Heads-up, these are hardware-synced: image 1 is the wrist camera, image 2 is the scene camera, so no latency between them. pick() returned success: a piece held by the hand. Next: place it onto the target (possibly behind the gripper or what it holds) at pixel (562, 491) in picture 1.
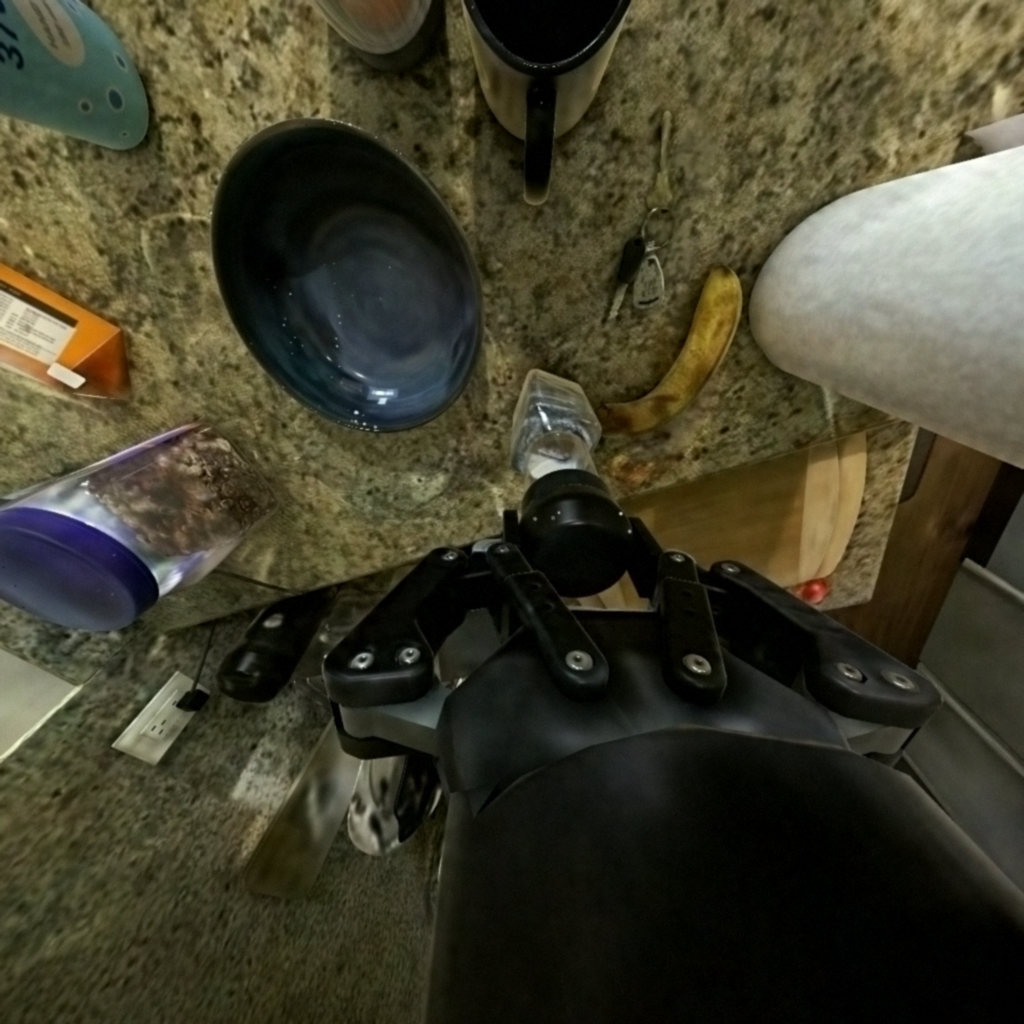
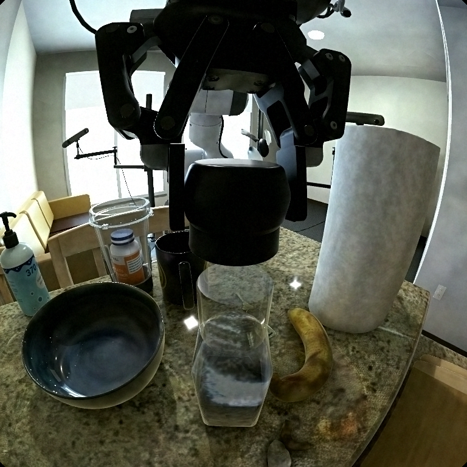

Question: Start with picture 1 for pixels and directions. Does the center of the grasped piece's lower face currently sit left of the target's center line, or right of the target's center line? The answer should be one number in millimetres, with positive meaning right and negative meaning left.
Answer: 0
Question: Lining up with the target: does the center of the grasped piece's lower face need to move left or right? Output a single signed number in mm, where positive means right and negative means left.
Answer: 0
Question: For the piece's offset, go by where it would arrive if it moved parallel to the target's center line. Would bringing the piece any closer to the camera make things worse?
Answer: Yes
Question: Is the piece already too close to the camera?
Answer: Yes
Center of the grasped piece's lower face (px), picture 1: [566, 508]
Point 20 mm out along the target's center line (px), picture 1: [565, 511]
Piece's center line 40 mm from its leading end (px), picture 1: [576, 561]
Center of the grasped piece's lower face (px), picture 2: [233, 242]
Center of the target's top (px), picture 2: [234, 280]
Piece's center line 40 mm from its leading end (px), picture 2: [237, 166]
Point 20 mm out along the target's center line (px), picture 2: [235, 249]
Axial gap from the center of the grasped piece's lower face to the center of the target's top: 22 mm
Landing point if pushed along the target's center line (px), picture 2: [232, 277]
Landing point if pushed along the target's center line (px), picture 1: [562, 487]
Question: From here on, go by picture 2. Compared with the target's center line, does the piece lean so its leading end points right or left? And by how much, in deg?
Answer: Left, 1 degree
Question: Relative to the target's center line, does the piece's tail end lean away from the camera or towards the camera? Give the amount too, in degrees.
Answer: Towards, 1 degree
